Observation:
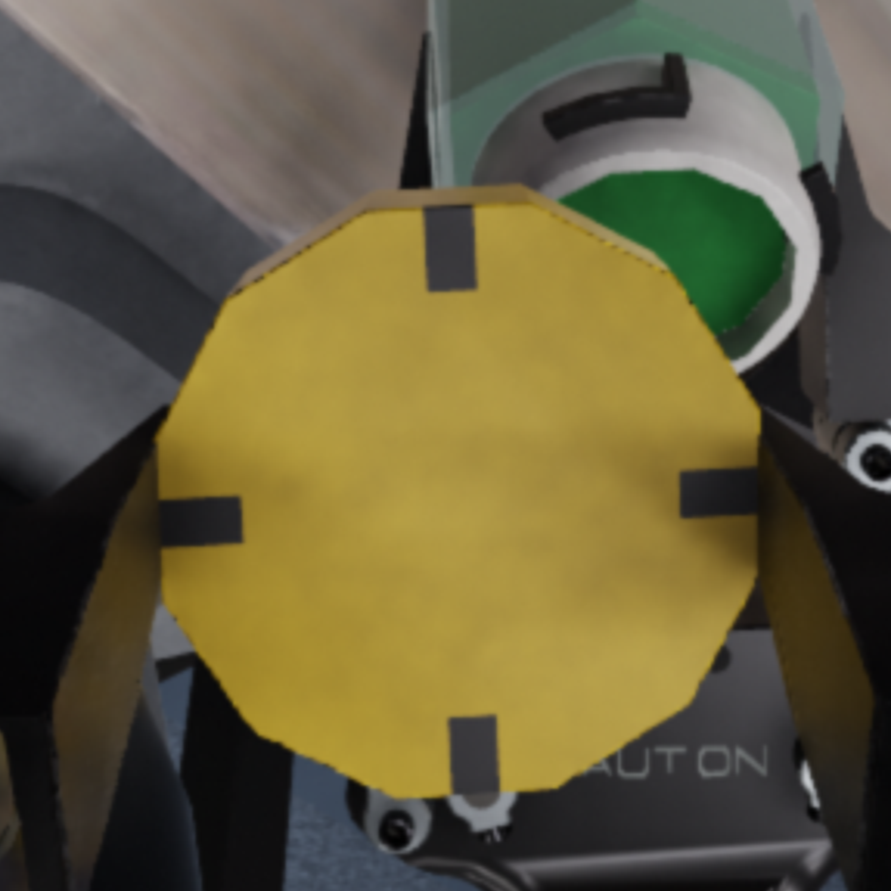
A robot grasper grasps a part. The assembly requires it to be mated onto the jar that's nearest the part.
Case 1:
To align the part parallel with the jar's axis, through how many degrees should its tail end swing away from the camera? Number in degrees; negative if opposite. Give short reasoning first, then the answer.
If it were straight, the part would be seen about 49° from end-on
It's seen about 16° from end-on
Its tail end leans 49 - 16 = 33° toward the camera, so its leading end points away from the camera
Answer: 33

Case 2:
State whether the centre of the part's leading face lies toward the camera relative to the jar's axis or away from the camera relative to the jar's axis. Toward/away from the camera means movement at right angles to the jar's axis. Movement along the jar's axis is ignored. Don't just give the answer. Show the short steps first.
Leading end at (459, 458), jar at (648, 284)
Gap along the axis ≈ 33.0 mm
Pushed straight on, it lands at (456, 262)
Its miss has a component of 38.6 px toward the camera
Scale that way ≈ 5.74 px/mm
Offset = 38.6 / 5.74 = 6.7 mm
Answer: Toward

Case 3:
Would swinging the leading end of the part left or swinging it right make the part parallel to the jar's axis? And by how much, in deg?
Right, 3 degrees

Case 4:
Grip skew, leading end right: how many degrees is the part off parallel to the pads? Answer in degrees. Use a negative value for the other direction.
0
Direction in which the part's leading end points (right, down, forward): [-0.05, -0.11, 0.99]
